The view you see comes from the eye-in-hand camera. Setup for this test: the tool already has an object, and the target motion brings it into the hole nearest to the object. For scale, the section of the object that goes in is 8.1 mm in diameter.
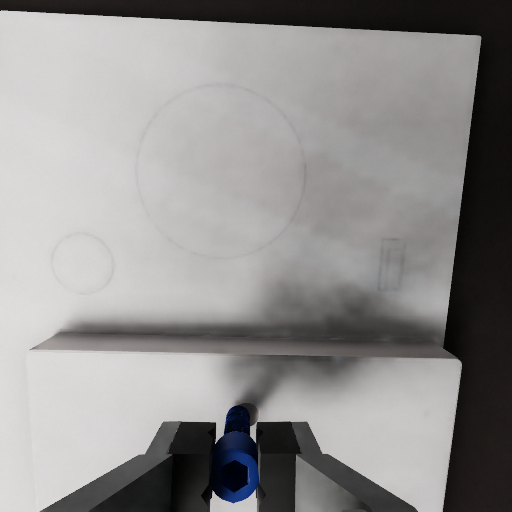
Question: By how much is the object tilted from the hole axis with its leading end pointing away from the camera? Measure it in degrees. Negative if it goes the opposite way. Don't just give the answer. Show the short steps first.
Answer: Leading end at [238, 416]
20 mm back along its center line: [235, 454]
If it were straight, that would be at [234, 467]
The difference has a component of 12.4 px towards the camera
At about 3.27 px/mm, that's 12.4 / 3.27 = 3.8 mm
Its tail end leans asin(3.8 / 20) = 11° that way, so its leading end points away from the camera
=> +11
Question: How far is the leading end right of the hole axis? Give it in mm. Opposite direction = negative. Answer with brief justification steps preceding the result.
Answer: Leading end at [238, 416], hole at [246, 415]
Gap along the axis ≈ 1.0 mm
Pushed straight in, it lands at [238, 414]
Its miss has a component of 8.1 px left
Scale that way ≈ 2.85 px/mm
Offset = 8.1 / 2.85 = 2.8 mm
=> -2.8
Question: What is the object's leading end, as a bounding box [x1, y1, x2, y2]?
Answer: [226, 404, 249, 428]
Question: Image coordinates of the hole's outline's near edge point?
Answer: [246, 403]
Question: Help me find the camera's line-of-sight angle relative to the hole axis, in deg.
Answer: 37
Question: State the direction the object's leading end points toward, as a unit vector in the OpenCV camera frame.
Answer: [-0.03, 0.07, 1.00]
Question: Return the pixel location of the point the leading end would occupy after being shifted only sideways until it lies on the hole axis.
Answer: [246, 417]
